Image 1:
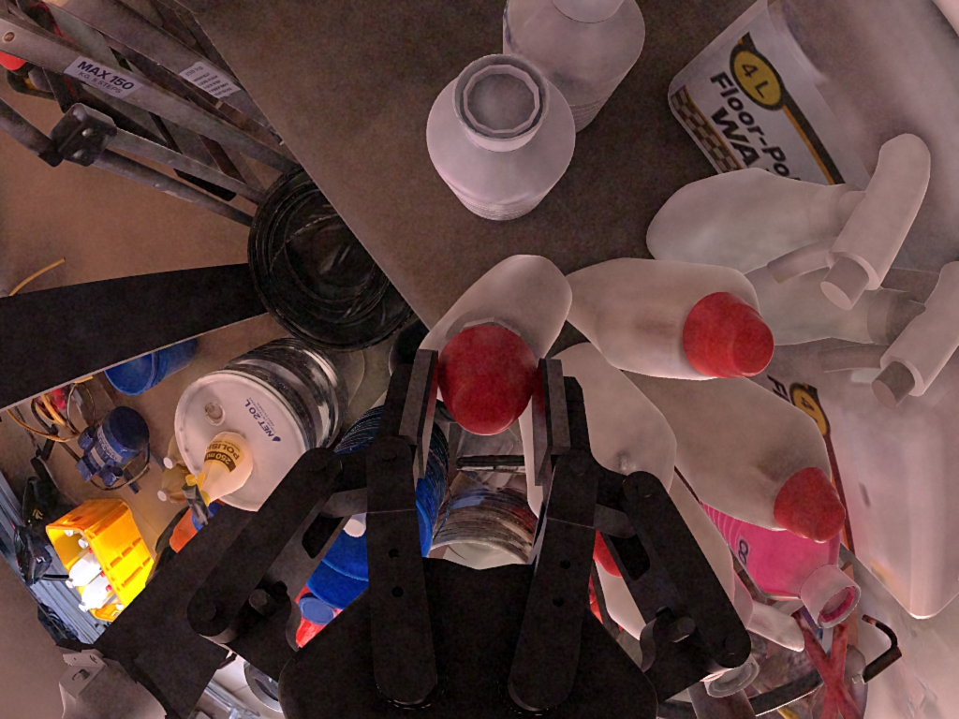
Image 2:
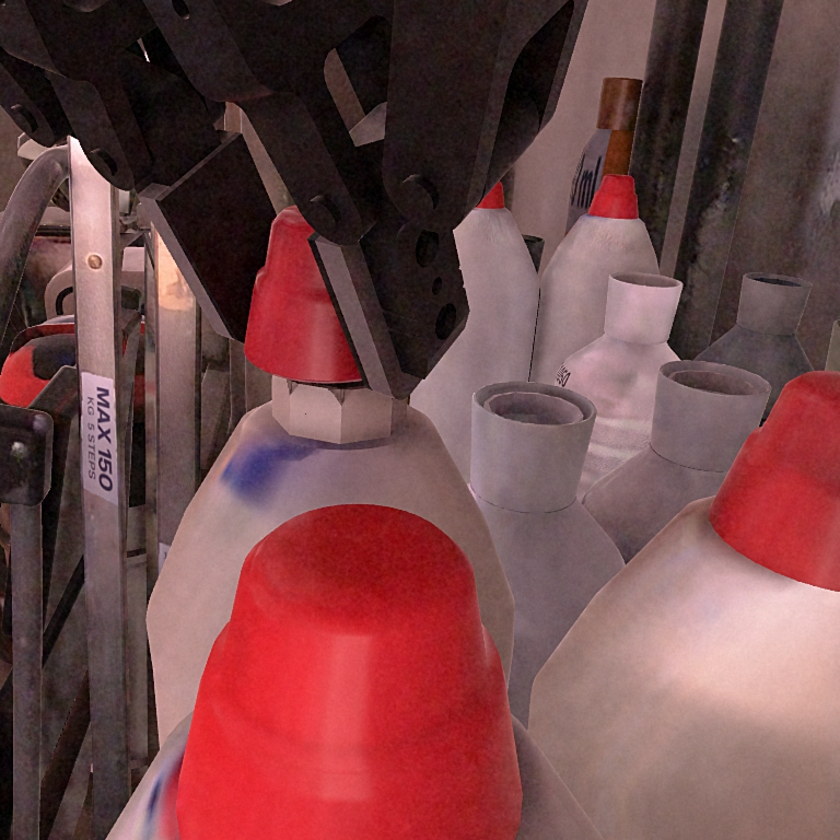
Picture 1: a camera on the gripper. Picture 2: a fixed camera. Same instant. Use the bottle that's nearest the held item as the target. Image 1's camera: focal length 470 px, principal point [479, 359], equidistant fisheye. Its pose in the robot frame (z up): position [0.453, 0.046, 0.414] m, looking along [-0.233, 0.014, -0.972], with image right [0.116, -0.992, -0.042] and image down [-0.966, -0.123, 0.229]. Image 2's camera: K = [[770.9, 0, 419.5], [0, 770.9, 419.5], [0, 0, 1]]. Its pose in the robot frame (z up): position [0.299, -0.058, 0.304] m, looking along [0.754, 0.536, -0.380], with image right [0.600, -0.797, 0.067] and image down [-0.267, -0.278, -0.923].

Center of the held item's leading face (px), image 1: [486, 373]
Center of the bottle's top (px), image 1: [487, 360]
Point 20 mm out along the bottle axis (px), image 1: [485, 374]
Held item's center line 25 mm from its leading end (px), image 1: [485, 402]
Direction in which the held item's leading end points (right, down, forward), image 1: [0.03, -0.31, 0.95]
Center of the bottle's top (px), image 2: [341, 366]
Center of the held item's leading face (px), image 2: [331, 350]
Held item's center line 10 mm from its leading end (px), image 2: [330, 303]
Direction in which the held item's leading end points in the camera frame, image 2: [-0.03, 0.89, 0.45]
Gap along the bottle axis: 4.5 mm
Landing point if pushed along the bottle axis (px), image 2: [330, 371]
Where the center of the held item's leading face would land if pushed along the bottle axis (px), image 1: [487, 370]
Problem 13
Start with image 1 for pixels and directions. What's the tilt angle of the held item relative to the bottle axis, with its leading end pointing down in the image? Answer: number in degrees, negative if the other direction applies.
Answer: -5.0
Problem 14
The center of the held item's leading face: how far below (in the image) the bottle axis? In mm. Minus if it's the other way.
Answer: 3.8
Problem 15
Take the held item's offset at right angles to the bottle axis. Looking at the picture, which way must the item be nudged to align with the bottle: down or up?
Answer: Up
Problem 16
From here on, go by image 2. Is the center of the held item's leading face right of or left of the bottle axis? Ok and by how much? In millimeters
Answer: Left, 2.2 mm
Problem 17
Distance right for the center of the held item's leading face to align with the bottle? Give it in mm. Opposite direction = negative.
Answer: 2.2
